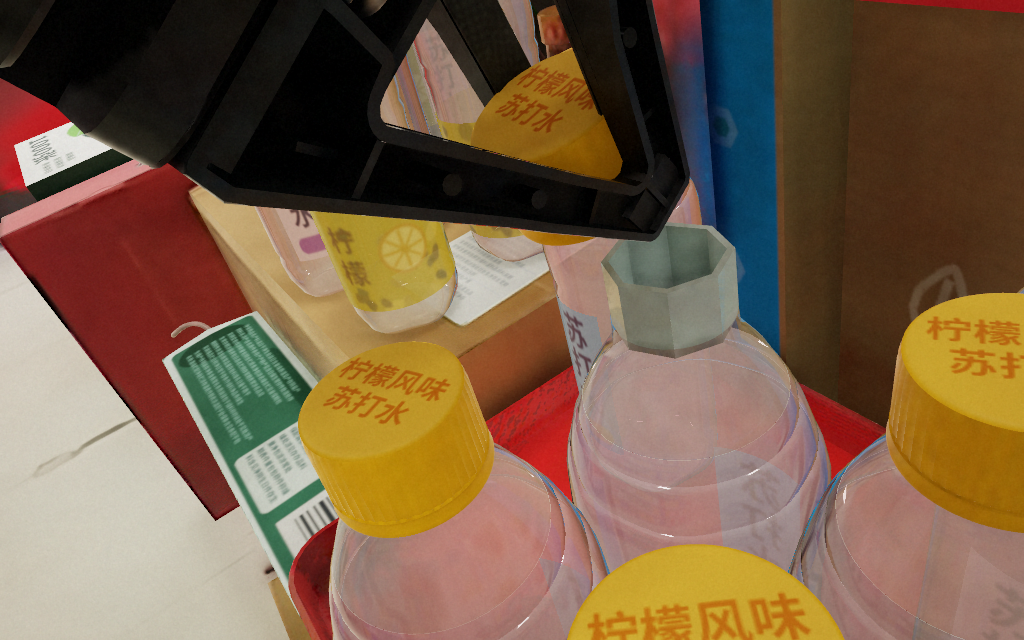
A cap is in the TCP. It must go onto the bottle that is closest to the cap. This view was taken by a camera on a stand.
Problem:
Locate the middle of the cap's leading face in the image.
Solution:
[589, 182]
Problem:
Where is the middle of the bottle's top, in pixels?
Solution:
[666, 255]
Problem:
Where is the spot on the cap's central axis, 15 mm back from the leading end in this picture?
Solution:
[554, 119]
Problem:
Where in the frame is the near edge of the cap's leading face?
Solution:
[599, 236]
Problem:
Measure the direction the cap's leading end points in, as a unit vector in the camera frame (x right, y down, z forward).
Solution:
[0.47, 0.60, 0.65]
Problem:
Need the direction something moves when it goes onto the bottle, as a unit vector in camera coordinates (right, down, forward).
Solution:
[0.23, 0.79, 0.57]
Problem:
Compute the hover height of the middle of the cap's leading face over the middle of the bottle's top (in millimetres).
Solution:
18.4 mm
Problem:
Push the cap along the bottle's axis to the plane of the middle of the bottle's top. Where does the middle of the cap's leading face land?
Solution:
[604, 265]
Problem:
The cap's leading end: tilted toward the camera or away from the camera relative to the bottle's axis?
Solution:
Away
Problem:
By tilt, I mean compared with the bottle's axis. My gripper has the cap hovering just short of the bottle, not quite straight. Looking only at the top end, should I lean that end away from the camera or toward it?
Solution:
Away from the camera.
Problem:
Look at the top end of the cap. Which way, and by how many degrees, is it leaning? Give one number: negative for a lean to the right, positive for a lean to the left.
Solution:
+14.5°
